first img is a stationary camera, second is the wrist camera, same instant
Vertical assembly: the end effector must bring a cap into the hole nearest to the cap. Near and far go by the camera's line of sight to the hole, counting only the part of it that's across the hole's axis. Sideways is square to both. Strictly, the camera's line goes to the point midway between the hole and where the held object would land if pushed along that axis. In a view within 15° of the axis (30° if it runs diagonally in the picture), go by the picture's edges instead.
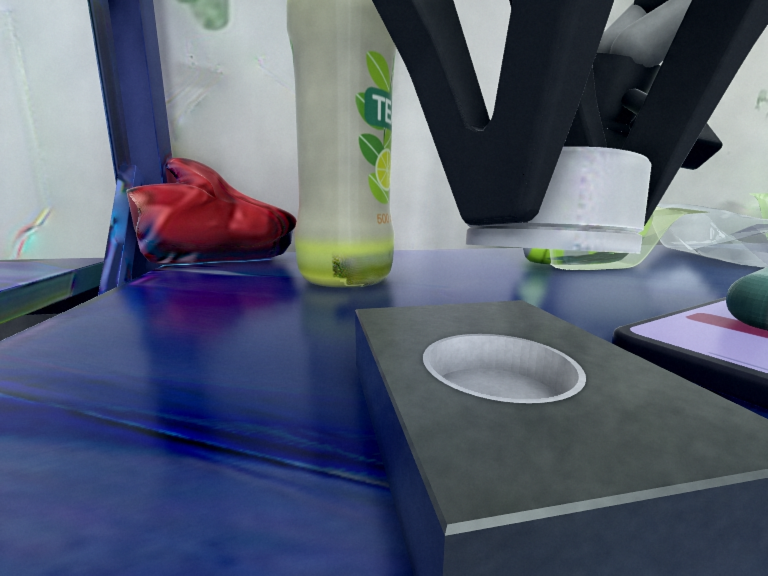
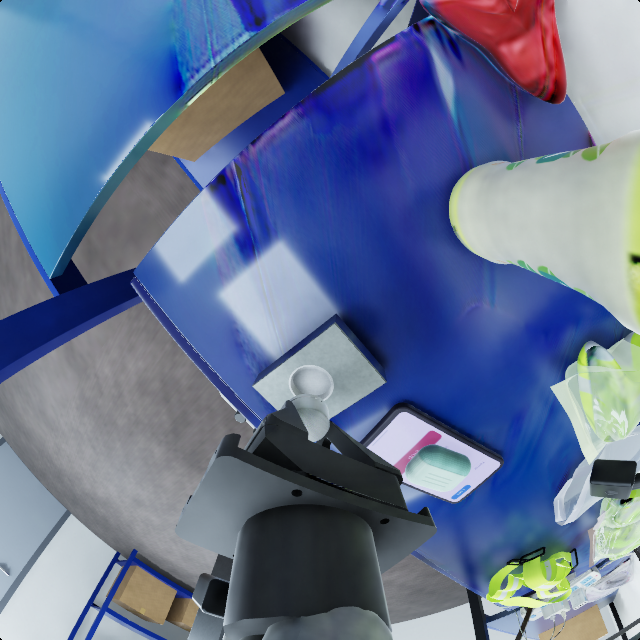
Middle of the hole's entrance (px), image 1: (499, 361)
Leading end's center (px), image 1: (545, 248)
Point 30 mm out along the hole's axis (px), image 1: (511, 226)
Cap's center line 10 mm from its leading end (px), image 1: (550, 196)
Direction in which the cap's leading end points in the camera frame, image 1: [-0.05, 0.99, 0.13]
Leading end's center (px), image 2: (306, 412)
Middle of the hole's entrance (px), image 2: (311, 384)
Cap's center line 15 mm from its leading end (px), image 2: (306, 425)
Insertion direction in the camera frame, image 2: [0.09, -0.33, 0.94]
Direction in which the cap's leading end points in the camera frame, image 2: [-0.03, -0.32, 0.95]
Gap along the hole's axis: 26 mm
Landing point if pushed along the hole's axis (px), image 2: (310, 392)
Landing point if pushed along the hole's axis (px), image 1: (532, 369)

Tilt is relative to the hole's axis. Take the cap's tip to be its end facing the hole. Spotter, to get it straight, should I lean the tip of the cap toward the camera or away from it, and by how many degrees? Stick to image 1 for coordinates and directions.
Away from the camera, 7°

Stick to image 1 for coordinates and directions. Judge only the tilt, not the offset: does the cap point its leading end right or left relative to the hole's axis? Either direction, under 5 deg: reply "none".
none

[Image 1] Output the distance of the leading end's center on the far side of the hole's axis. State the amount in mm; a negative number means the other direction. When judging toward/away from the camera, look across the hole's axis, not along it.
-1
